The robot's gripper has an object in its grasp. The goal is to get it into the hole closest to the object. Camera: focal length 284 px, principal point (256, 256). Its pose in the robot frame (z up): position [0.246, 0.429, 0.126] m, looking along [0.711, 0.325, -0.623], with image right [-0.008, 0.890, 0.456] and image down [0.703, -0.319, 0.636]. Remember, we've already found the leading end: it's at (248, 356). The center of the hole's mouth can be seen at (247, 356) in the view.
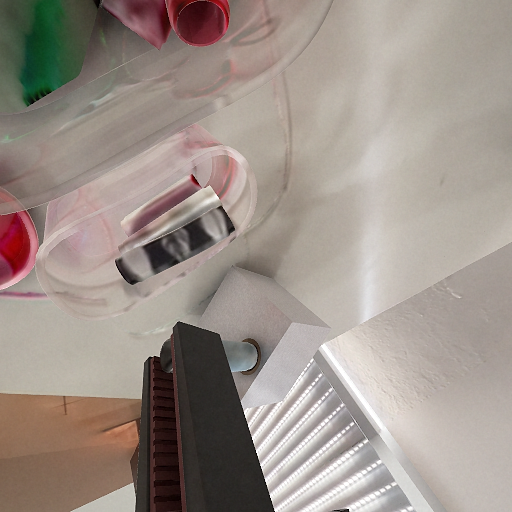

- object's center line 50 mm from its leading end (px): (174, 355)
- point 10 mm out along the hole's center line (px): (236, 356)
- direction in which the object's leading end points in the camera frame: [0.63, 0.27, 0.73]
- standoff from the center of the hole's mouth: 4.1 mm
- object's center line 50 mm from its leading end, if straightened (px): (174, 356)
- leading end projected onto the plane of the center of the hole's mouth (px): (253, 356)
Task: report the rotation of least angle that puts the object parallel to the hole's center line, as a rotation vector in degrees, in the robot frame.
[0, 0, 1]
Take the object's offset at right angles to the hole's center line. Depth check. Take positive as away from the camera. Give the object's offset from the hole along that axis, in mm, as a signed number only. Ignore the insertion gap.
-4.3
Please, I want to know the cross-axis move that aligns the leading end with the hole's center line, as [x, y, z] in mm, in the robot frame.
[2.5, -2.4, -2.5]
